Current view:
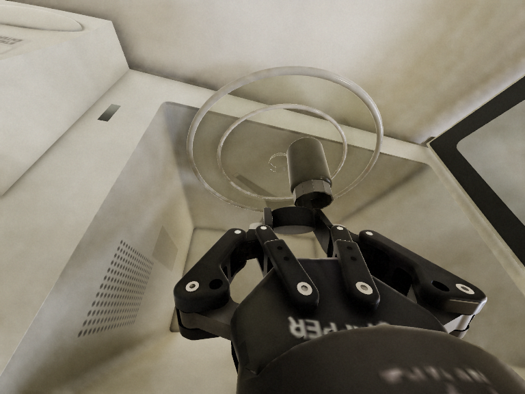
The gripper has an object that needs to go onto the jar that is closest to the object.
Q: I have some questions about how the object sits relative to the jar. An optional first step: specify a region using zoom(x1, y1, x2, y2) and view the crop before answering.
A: zoom(220, 150, 350, 280)
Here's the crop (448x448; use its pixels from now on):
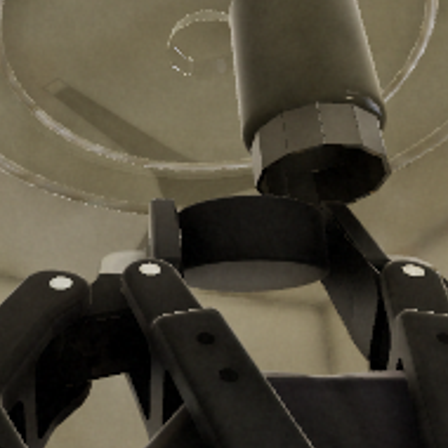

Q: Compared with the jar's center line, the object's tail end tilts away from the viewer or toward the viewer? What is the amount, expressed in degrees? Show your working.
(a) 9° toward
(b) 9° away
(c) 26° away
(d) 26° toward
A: If it were straight, the object would be seen about 63° from end-on
It's seen about 72° from end-on
Its tail end leans 72 - 63 = 9° away from the viewer, so its leading end points toward the viewer
Answer: b

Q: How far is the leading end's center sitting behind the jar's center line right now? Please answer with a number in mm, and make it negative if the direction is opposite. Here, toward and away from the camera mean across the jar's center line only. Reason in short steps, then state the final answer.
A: Leading end at (245, 218), jar at (322, 180)
Gap along the axis ≈ 8.2 mm
Pushed straight on, it lands at (242, 193)
Its miss has a component of 3.3 px away from the viewer
Scale that way ≈ 1.71 px/mm
Offset = 3.3 / 1.71 = 1.9 mm
Answer: 1.9

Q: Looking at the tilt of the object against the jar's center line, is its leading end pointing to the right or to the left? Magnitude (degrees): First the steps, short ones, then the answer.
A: Leading end at (245, 218)
10 mm back along its center line: (247, 252)
If it were straight, that would be at (248, 250)
The difference has a component of 1.8 px to the left
At about 3.63 px/mm, that's 1.8 / 3.63 = 0.5 mm
Its tail end leans asin(0.5 / 10) = 3° that way, so its leading end points to the right
Answer: Right, 3°
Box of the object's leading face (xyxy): [171, 192, 323, 239]
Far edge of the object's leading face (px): (253, 239)
